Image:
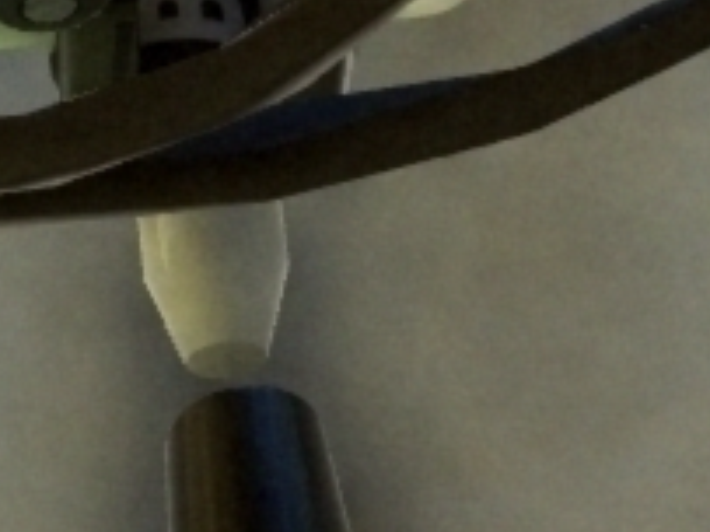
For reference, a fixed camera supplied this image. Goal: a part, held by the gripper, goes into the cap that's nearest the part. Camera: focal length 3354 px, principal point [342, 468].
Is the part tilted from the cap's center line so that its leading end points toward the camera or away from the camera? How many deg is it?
Away, 12 degrees

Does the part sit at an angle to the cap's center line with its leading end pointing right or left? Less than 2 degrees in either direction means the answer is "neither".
neither

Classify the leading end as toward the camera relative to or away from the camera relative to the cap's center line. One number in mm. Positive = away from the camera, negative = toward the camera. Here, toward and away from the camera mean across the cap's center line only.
-4.2

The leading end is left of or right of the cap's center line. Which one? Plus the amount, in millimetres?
Left, 0.6 mm

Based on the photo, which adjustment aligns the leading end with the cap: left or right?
Right
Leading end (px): [226, 360]
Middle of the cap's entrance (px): [243, 434]
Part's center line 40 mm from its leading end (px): [187, 15]
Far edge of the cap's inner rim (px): [250, 479]
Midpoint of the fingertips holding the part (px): [193, 104]
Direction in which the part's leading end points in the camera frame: [0.12, 0.90, -0.42]
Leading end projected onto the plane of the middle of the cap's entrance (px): [233, 409]
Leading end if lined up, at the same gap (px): [236, 385]
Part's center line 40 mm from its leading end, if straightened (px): [184, 67]
